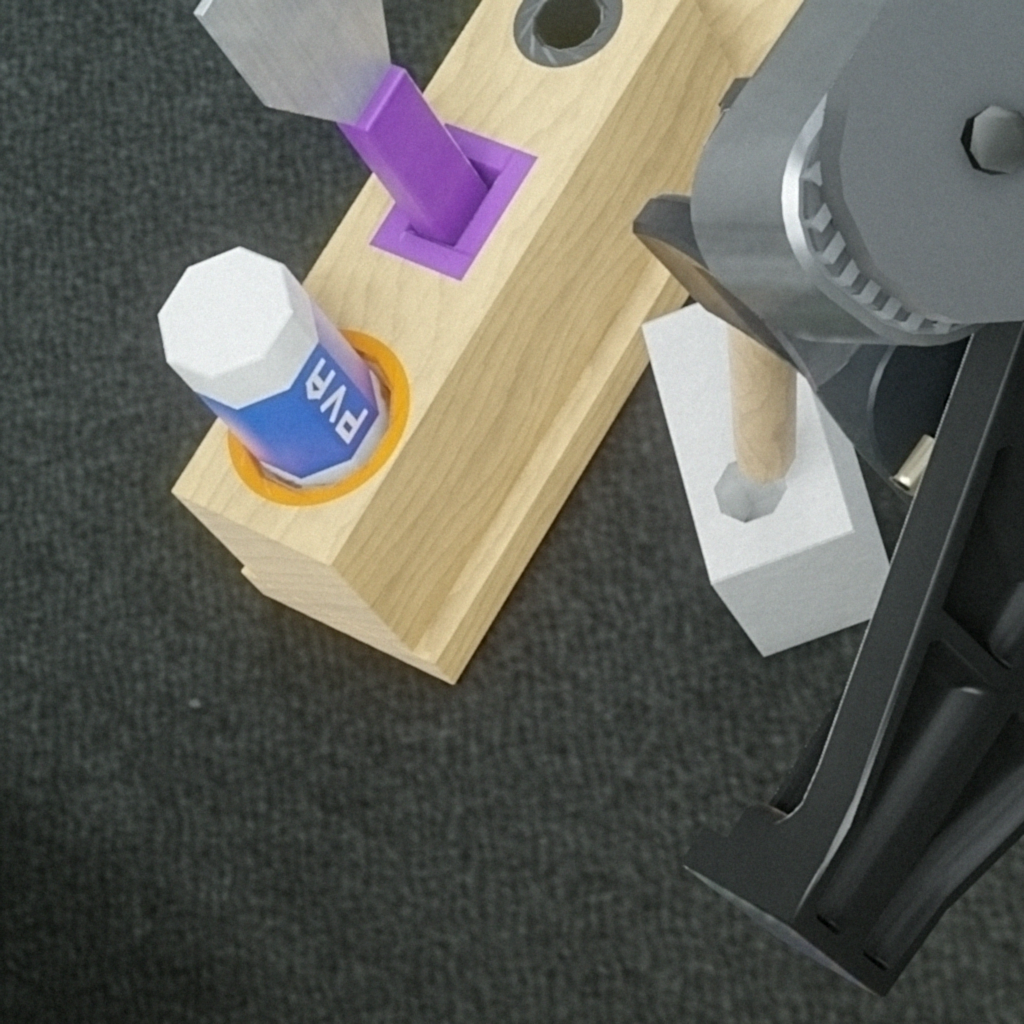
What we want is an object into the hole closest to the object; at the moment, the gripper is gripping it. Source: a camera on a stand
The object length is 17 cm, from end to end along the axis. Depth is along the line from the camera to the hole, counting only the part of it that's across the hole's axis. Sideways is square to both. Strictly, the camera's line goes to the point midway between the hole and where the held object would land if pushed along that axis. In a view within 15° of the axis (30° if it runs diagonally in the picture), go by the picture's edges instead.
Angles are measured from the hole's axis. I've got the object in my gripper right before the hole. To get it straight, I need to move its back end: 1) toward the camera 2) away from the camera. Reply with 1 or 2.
2

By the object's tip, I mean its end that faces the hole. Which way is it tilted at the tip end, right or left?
left

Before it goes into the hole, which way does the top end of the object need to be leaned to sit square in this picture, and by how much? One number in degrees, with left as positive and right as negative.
7°

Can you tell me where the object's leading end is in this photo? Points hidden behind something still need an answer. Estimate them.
(764, 454)

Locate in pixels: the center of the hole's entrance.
(750, 488)

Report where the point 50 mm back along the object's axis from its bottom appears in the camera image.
(763, 384)

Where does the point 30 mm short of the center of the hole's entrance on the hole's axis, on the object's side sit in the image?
(699, 411)

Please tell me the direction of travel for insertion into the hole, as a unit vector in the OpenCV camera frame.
[0.35, 0.43, 0.84]

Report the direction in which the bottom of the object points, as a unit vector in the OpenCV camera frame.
[0.08, 0.21, 0.98]

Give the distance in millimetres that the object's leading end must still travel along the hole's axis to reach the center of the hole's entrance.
8.1 mm

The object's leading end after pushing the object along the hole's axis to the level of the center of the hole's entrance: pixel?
(777, 474)

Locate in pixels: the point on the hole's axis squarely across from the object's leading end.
(737, 468)

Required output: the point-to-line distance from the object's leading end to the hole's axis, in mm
5.4 mm
